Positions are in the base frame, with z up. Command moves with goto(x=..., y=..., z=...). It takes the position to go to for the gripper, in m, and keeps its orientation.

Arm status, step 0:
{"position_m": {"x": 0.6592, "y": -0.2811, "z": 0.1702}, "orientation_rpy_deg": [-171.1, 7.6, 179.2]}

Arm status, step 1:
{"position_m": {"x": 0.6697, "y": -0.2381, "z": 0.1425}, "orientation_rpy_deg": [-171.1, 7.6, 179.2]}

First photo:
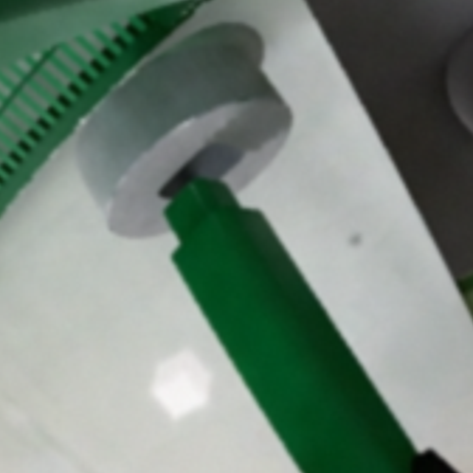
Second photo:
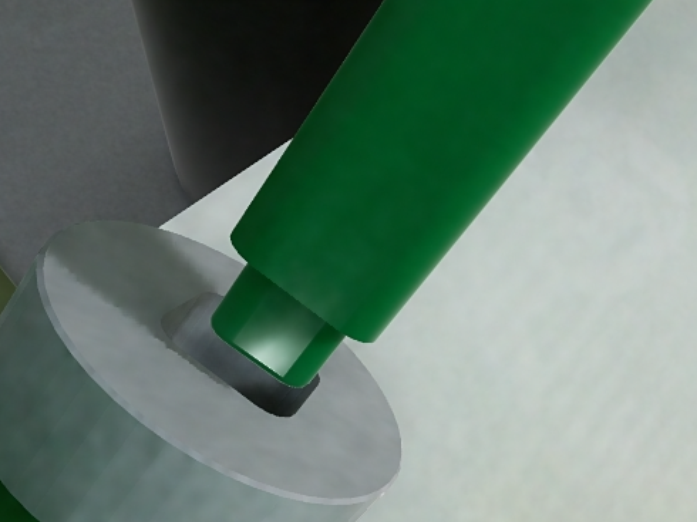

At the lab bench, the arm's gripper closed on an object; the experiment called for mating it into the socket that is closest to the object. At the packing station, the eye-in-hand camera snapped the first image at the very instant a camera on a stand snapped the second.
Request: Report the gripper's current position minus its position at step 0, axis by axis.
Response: {"x": 0.0105, "y": 0.0430, "z": -0.0277}

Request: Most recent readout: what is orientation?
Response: [-171.1, 7.6, 179.2]
